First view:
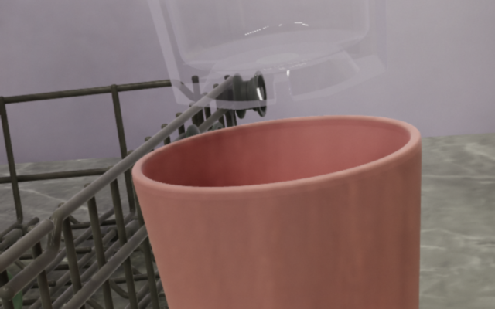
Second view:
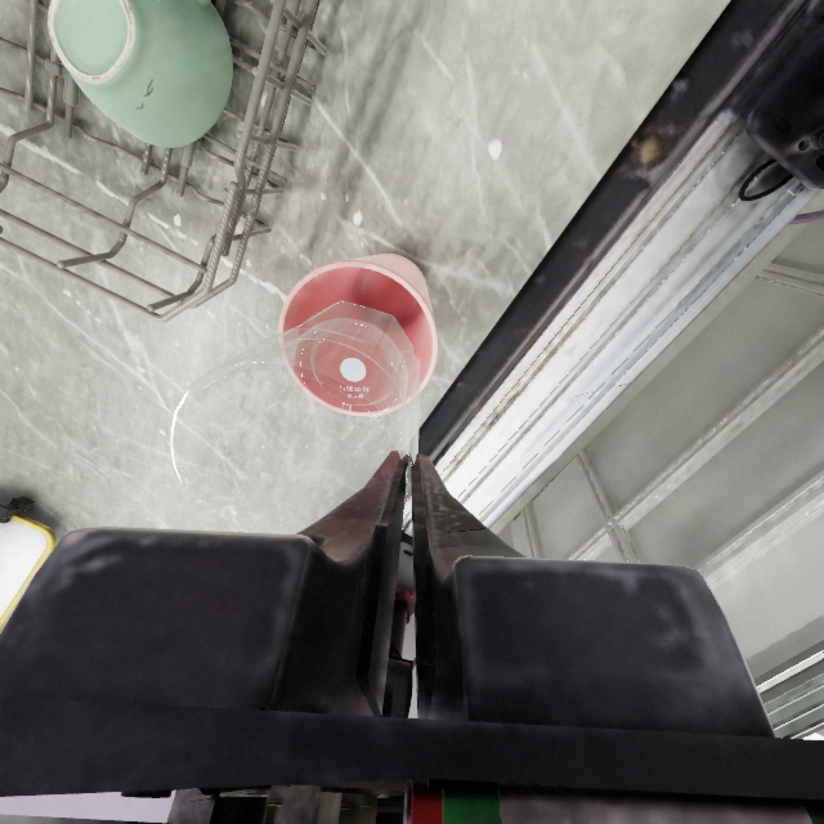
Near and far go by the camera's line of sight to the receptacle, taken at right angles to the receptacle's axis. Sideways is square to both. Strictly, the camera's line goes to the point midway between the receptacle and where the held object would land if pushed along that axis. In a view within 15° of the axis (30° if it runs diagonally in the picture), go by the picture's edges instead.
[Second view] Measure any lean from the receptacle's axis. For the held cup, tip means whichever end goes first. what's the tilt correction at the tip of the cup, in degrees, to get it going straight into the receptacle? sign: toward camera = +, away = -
-3.7°
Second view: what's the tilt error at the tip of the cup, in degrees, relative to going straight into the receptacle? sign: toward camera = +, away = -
+3.7°
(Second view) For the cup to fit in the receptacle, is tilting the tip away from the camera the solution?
Yes
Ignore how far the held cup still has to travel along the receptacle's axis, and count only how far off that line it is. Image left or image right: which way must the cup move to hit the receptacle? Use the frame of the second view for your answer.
Image left
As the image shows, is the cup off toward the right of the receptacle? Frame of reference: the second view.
Yes
